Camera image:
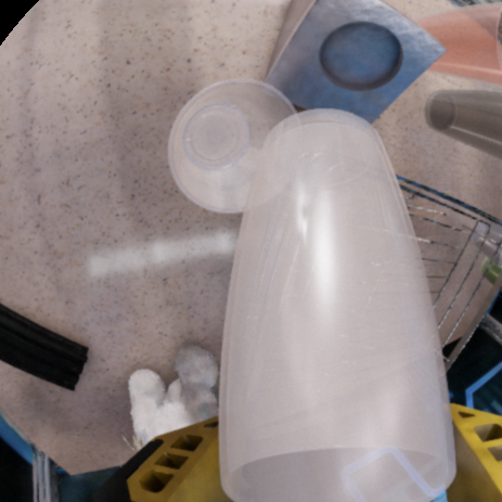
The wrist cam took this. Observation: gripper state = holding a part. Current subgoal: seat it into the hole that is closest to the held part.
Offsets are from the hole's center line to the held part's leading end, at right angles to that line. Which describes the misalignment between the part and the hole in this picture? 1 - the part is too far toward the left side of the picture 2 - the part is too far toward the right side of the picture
1

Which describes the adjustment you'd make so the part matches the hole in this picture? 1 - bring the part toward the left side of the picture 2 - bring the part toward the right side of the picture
2

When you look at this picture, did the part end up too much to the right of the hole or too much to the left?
left

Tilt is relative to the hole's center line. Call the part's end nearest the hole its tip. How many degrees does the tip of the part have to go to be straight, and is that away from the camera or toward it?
3.6°, away from the camera

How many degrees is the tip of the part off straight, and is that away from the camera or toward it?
3.6°, toward the camera

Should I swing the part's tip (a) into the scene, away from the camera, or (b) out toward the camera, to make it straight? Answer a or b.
a
